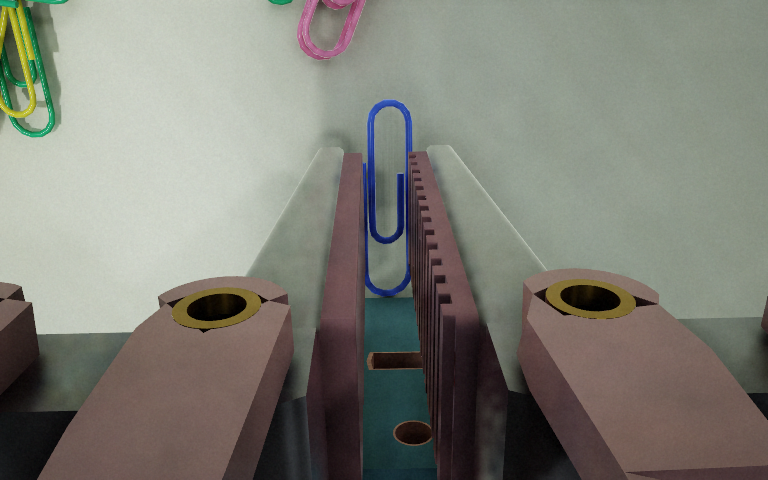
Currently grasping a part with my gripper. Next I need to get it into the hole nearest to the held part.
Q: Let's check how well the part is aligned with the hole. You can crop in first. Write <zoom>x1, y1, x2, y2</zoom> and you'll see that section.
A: <zoom>280, 40, 640, 400</zoom>
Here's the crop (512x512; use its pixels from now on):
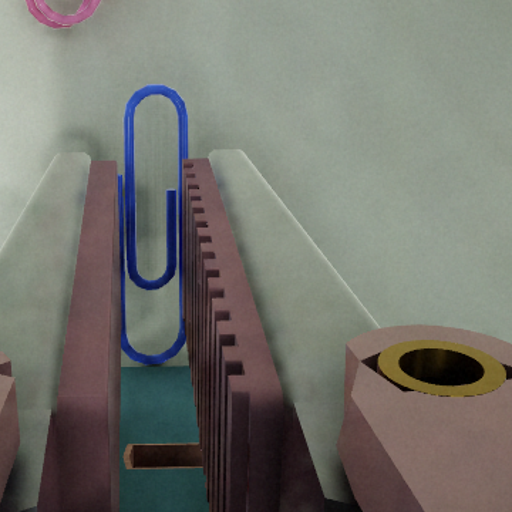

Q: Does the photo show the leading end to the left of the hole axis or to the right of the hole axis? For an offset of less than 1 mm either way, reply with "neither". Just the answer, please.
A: left

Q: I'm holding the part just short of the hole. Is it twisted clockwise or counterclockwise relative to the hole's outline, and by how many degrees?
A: Counterclockwise, 12 degrees.

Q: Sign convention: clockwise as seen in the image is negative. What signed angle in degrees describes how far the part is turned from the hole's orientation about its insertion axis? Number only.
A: 12

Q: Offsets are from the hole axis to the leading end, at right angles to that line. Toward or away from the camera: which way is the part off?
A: Away from the camera

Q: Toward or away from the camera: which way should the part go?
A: Toward the camera

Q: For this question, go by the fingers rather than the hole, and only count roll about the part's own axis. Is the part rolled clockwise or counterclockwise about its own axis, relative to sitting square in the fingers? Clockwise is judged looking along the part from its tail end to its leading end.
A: counterclockwise

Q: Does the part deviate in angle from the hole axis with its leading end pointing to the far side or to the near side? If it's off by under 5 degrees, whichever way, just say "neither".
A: neither

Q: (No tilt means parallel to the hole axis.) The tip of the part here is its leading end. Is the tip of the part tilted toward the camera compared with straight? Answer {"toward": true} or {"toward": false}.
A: {"toward": true}

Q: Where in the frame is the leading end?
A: (153, 364)

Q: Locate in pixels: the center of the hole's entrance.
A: (183, 455)

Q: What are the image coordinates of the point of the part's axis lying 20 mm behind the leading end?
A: (150, 203)

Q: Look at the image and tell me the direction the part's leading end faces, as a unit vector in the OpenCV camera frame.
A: [0.02, 0.96, 0.28]

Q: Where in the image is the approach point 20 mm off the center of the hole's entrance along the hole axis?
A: (181, 304)

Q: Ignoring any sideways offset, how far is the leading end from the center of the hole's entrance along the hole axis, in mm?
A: 11.3 mm

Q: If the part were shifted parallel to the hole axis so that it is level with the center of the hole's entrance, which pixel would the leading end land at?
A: (155, 445)
